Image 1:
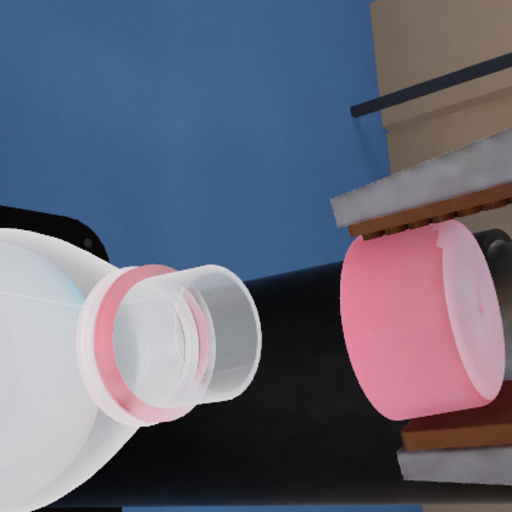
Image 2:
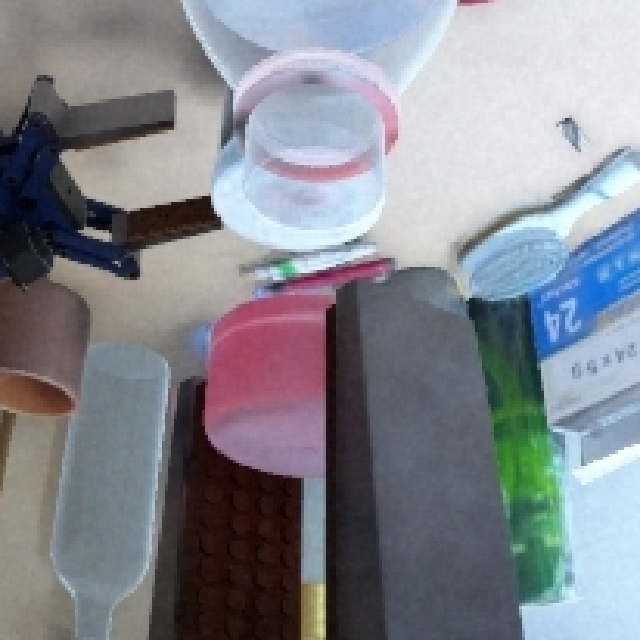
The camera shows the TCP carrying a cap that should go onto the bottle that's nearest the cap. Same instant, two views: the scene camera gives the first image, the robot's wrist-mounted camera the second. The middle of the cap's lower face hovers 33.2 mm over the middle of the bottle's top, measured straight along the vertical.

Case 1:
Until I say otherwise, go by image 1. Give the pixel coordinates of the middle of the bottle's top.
(220, 331)

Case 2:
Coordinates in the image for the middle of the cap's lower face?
(383, 324)

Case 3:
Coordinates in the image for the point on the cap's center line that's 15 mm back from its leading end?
(467, 309)

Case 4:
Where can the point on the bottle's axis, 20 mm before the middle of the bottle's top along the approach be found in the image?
(307, 316)

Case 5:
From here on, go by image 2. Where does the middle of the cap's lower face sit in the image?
(316, 345)

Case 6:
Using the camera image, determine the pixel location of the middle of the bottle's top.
(314, 191)

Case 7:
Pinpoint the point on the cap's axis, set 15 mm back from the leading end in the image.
(309, 436)

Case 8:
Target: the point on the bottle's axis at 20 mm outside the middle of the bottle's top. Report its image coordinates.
(312, 287)

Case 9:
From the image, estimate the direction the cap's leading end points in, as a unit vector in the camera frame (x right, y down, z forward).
[0.05, -0.72, 0.69]

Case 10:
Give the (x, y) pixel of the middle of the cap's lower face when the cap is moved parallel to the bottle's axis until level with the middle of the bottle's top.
(319, 176)

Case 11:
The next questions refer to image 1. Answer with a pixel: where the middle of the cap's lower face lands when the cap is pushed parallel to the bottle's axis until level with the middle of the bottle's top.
(231, 348)

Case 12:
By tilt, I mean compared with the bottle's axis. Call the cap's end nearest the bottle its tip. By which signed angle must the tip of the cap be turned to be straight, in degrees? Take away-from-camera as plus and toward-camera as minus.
+2.2°

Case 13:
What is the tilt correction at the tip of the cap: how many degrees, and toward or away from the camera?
2.2° away from the camera

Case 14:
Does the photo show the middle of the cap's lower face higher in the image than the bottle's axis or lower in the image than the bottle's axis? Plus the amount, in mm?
lower, 4 mm

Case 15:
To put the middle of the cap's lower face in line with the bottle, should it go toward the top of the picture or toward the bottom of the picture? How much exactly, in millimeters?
up, 4 mm

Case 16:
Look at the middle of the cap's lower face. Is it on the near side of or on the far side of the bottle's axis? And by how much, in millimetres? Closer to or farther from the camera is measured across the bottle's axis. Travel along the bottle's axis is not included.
far side, 3 mm

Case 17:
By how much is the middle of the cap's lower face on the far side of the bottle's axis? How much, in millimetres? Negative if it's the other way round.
3

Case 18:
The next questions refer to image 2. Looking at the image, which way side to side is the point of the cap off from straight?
Right

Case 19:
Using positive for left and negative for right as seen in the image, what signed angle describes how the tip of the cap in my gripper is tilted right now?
-2.6°
